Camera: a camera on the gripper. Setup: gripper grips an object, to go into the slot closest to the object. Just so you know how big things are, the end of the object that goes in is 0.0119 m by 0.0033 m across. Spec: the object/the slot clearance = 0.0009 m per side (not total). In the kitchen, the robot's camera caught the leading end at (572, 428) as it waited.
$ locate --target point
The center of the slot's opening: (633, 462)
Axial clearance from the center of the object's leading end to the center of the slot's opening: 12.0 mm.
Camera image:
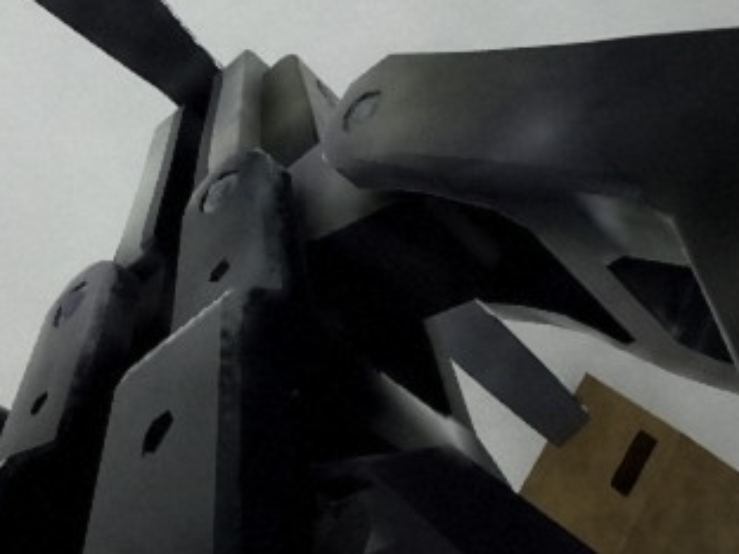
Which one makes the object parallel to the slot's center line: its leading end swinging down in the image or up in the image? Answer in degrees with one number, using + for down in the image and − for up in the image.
-7
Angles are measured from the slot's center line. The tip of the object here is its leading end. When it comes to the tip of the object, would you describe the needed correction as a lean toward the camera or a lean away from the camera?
Away
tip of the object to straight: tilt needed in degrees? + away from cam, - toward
+2°
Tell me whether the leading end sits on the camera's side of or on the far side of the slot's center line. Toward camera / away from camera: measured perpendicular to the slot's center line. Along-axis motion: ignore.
far side
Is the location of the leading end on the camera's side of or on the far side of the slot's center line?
far side
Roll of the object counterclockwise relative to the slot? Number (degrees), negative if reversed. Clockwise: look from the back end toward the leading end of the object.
-14
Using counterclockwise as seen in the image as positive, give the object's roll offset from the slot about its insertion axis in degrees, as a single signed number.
-14
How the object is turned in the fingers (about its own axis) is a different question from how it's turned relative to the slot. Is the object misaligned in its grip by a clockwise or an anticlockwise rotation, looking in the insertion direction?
Anticlockwise
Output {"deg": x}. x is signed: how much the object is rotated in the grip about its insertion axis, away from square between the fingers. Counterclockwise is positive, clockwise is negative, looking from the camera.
{"deg": 12}
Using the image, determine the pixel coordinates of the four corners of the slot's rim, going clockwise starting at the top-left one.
(639, 428), (658, 440), (627, 499), (609, 484)
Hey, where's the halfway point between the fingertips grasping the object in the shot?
(248, 125)
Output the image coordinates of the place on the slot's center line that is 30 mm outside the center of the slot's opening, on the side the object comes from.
(549, 409)
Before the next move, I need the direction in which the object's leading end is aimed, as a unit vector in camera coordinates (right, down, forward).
[0.66, 0.67, 0.35]
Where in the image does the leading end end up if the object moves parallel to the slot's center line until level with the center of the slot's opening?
(603, 448)
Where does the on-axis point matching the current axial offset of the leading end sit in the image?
(601, 442)
